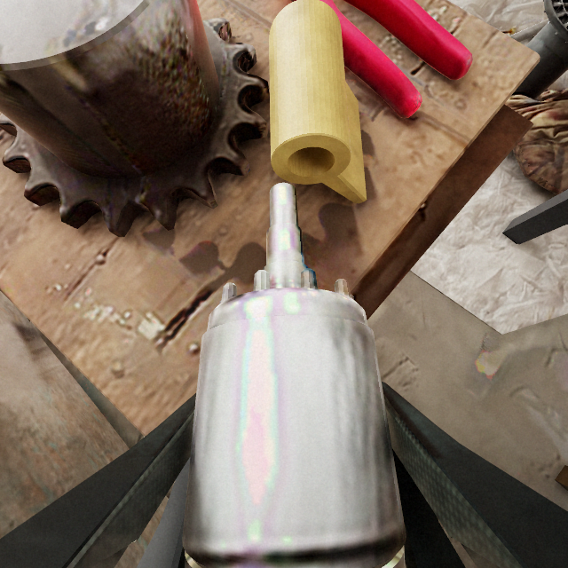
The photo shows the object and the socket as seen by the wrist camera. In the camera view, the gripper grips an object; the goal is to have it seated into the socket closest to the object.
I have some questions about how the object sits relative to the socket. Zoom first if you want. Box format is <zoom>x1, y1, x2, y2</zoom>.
<zoom>140, 120, 420, 400</zoom>
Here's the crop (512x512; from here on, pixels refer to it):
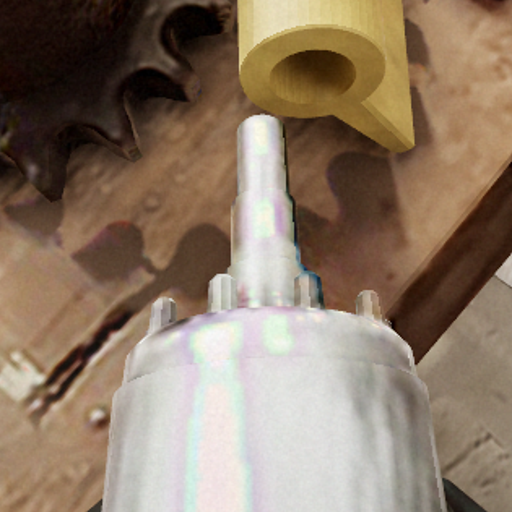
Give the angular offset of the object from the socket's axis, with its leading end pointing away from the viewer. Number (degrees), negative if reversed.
13
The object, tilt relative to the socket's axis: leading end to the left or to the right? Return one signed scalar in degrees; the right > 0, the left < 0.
-1
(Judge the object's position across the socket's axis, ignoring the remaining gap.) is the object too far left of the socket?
yes
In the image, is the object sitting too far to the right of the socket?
No
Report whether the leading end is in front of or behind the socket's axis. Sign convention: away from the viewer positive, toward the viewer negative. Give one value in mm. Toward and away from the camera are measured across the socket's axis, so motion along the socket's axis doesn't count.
3.7
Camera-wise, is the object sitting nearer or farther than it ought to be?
farther
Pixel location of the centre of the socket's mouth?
(312, 78)
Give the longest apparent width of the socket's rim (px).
88
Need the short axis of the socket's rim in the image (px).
53
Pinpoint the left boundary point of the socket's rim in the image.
(268, 81)
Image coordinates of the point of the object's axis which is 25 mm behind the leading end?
(264, 222)
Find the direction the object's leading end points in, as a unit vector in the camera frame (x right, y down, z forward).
[-0.03, -0.91, 0.42]
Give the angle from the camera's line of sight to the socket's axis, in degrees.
56
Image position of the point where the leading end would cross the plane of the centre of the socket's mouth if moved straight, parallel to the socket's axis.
(260, 91)
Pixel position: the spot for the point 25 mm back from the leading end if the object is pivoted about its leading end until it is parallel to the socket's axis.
(264, 234)
